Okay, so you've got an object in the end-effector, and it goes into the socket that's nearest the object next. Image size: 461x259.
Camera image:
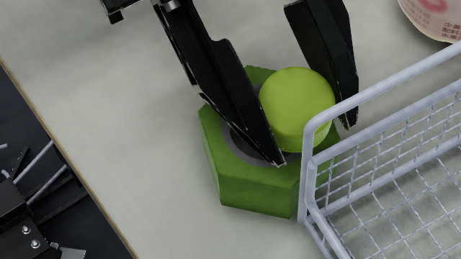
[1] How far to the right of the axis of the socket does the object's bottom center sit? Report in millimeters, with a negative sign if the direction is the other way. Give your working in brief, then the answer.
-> Bottom at (293, 117), socket at (268, 124)
Gap along the axis ≈ 5.0 mm
Pushed straight in, it lands at (293, 123)
Its miss has a component of 24.8 px right
Scale that way ≈ 2.54 px/mm
Offset = 24.8 / 2.54 = 9.8 mm
So: 9.8

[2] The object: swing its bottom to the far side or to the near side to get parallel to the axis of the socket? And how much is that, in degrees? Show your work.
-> Bottom at (293, 117)
10 mm back along its center line: (295, 108)
If it were straight, that would be at (294, 105)
The difference has a component of 2.9 px to the near side
At about 2.32 px/mm, that's 2.9 / 2.32 = 1.2 mm
Its top leans asin(1.2 / 10) = 7° that way, so its bottom points to the far side
So: near side, 7°
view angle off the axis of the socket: 27°
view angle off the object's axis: 21°
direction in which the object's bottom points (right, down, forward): [-0.01, 0.33, 0.94]
